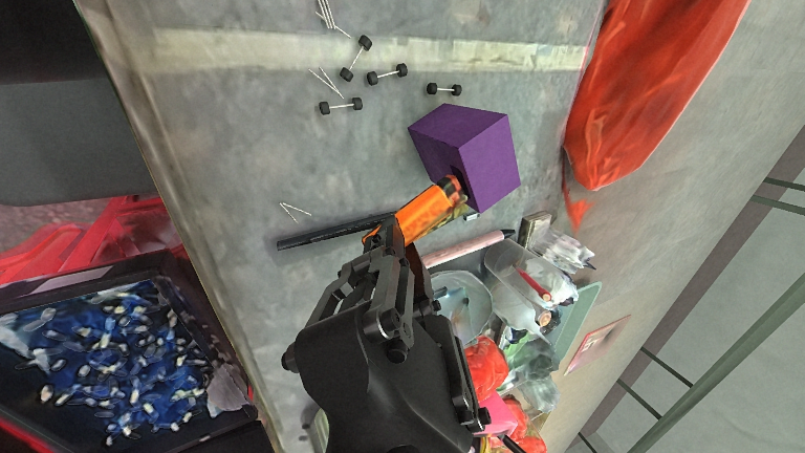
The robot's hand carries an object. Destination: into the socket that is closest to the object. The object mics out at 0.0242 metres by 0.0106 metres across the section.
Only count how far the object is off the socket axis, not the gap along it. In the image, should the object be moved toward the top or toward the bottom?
Top
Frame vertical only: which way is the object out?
Toward the bottom
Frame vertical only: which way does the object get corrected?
Toward the top
